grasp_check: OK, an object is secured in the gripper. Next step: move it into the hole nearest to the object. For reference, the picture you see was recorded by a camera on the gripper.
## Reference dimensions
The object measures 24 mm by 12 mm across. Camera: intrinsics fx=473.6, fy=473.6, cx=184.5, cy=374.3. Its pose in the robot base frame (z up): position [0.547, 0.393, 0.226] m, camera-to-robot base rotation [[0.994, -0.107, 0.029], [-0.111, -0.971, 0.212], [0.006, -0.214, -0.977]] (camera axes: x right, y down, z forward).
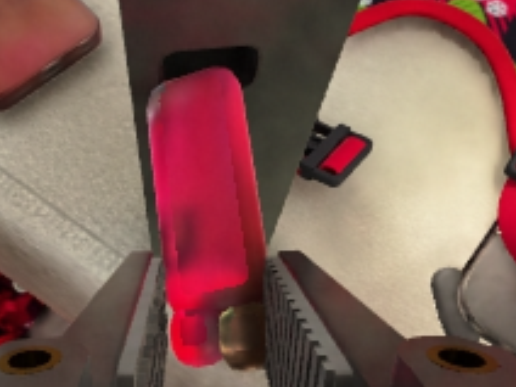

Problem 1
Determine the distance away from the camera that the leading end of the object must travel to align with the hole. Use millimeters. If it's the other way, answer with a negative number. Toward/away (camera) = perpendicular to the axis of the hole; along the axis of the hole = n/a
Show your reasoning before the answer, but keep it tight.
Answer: Leading end at (192, 86), hole at (209, 71)
Gap along the axis ≈ 5.5 mm
Pushed straight in, it lands at (189, 68)
Its miss has a component of 7.3 px closer to the camera
Scale that way ≈ 3.2 px/mm
Offset = 7.3 / 3.2 = 2.3 mm
=> 2.3
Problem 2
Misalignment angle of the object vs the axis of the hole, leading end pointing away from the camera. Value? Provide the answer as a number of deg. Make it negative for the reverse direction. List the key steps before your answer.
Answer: If it were straight, the object would be seen about 47° from end-on
It's seen about 48° from end-on
Its rear end leans 48 - 47 = 1° farther from the camera, so its leading end points closer to the camera
=> -1
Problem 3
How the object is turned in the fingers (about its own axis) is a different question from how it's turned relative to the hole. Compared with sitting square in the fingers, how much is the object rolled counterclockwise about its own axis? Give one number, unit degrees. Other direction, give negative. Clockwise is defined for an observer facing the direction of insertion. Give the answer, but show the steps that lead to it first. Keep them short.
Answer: Across its leading end, its midline runs from (155, 97) to (230, 74)
Square in the fingers, that would run from (153, 90) to (231, 81)
So it's rolled about 14° counterclockwise
=> 14
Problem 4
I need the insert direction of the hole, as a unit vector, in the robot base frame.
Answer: [0.00, 1.00, 0.00]
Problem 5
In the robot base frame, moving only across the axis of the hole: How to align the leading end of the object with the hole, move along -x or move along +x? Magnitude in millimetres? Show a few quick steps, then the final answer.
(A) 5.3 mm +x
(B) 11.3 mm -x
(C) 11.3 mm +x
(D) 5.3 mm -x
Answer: Move right ≈ 5.0 mm, along [0.99, 0.00, 0.15]
Move farther from the camera ≈ 2.3 mm, along [0.15, 0.00, -0.99]
x: 5.0 × 0.99 + 2.3 × 0.15 = 5.3 mm
=> A
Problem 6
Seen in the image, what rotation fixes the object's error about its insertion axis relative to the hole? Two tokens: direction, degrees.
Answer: clockwise 16
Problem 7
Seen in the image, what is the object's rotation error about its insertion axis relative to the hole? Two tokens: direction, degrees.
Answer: anticlockwise 16
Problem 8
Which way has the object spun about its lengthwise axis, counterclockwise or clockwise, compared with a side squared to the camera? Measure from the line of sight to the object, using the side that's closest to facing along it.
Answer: counterclockwise
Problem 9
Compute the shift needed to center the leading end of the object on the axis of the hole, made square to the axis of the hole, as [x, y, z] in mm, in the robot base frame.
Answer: [5.3, 0.0, -1.5]
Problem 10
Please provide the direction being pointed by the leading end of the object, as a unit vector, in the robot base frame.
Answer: [0.00, 1.00, 0.01]
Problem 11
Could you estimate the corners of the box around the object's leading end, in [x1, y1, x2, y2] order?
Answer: [153, 62, 231, 107]
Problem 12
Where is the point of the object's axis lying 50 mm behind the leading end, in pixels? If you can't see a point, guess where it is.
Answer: (216, 268)
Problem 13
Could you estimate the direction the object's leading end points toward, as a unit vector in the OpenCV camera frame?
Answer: [-0.11, -0.97, 0.20]
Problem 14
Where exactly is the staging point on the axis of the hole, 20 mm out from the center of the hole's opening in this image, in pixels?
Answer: (219, 137)
